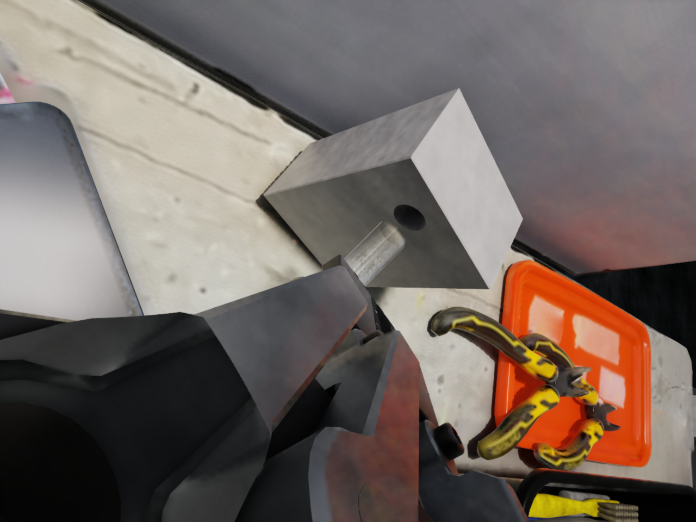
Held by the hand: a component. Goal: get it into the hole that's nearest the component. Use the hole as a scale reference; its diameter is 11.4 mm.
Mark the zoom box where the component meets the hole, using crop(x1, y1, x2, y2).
crop(350, 170, 490, 310)
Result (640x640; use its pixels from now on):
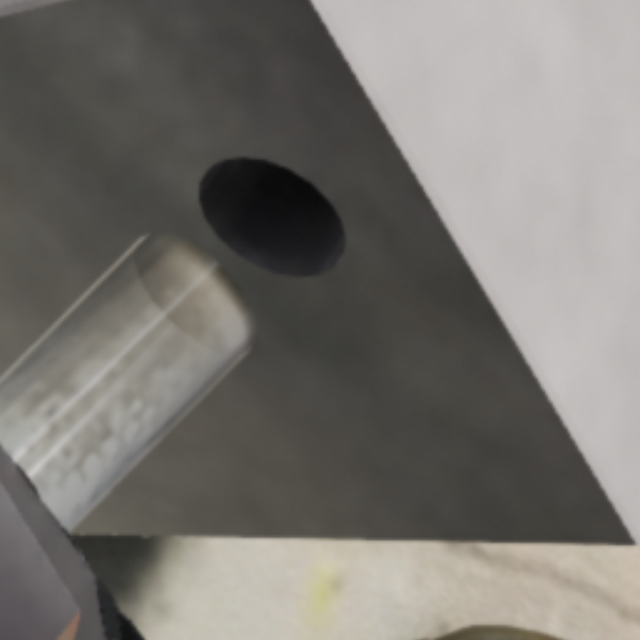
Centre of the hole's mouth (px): (271, 218)
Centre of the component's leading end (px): (194, 294)
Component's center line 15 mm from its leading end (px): (53, 435)
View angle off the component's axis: 61°
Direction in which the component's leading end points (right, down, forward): [0.66, -0.65, 0.38]
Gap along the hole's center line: 9.4 mm
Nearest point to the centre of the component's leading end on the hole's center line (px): (213, 310)
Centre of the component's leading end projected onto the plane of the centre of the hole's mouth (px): (253, 202)
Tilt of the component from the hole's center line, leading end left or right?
Right
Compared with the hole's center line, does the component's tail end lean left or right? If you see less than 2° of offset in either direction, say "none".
Left
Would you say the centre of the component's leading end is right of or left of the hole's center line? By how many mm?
Left, 1.6 mm
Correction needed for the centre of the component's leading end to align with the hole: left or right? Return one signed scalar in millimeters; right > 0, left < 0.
1.6
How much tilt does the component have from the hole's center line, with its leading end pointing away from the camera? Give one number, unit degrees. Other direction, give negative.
-6
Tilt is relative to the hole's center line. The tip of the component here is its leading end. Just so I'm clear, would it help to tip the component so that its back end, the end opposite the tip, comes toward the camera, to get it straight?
Yes
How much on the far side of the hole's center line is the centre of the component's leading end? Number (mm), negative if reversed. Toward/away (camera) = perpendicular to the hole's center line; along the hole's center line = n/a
-0.5
